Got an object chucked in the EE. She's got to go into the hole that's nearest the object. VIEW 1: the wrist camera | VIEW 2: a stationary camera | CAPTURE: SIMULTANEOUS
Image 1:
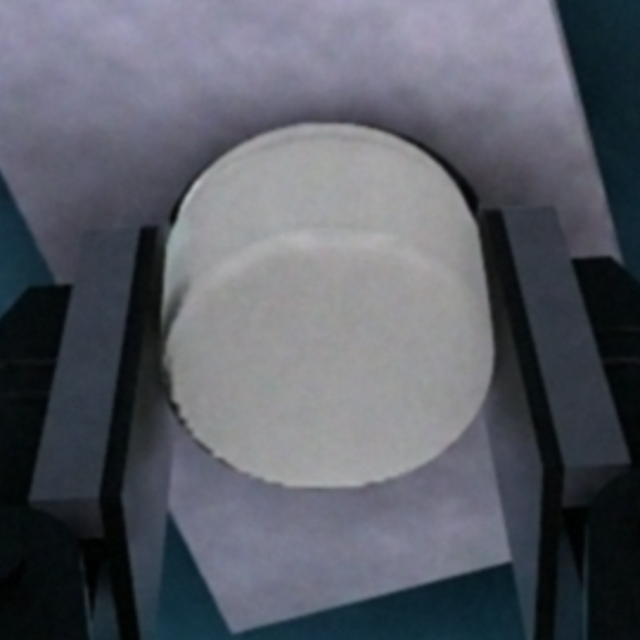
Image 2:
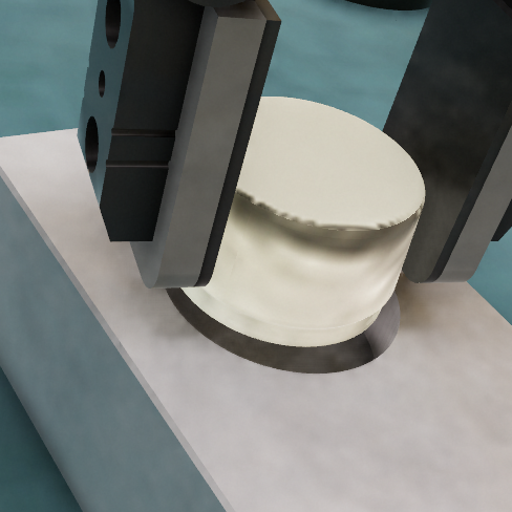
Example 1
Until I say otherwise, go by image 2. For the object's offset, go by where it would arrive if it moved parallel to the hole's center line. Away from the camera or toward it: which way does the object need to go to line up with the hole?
toward

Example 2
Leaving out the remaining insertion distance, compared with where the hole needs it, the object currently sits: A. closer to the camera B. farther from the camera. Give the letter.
B

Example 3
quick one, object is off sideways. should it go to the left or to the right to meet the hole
to the right

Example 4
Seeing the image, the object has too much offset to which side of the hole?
The left
